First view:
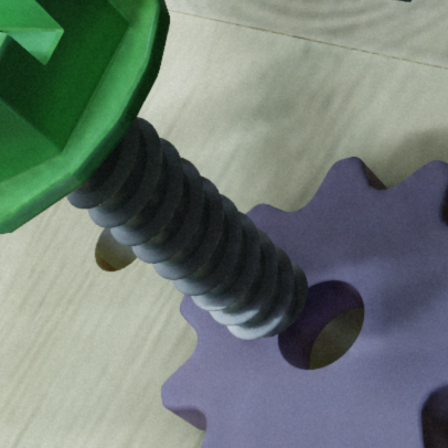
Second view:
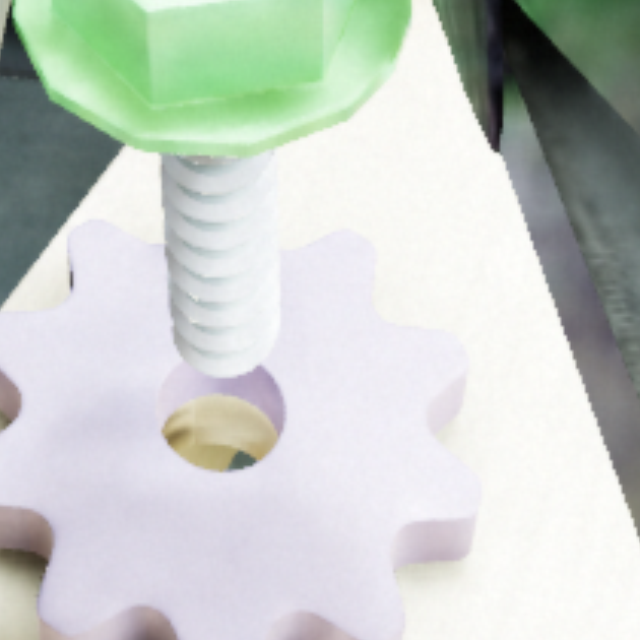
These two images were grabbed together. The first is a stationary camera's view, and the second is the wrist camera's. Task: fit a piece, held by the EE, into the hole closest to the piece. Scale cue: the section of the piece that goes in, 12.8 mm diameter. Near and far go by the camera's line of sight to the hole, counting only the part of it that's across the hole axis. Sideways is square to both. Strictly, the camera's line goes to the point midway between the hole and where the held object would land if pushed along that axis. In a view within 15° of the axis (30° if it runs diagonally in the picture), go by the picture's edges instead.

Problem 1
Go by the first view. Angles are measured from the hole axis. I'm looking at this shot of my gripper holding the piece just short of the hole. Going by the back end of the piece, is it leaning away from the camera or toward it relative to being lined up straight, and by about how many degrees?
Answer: Toward the camera, 2°

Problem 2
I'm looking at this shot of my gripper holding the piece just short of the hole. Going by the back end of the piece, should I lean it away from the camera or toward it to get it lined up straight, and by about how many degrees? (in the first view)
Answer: Away from the camera, 2°

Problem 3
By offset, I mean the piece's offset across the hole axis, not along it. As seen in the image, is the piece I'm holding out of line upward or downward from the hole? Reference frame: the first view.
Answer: downward

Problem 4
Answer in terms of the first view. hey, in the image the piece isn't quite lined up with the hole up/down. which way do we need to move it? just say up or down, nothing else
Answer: up
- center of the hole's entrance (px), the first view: (319, 324)
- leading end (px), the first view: (272, 299)
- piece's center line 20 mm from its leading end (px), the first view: (183, 221)
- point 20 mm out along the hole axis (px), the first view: (235, 252)
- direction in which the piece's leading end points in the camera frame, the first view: [0.58, 0.41, 0.70]
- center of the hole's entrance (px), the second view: (220, 408)
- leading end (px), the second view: (225, 331)
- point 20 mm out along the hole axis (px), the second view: (224, 292)
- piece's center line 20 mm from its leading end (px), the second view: (220, 205)
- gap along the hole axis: 11 mm
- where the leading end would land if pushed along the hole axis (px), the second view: (223, 392)
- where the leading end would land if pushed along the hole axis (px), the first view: (316, 336)

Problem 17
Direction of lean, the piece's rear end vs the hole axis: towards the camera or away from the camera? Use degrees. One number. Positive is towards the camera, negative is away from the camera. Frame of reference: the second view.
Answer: 0
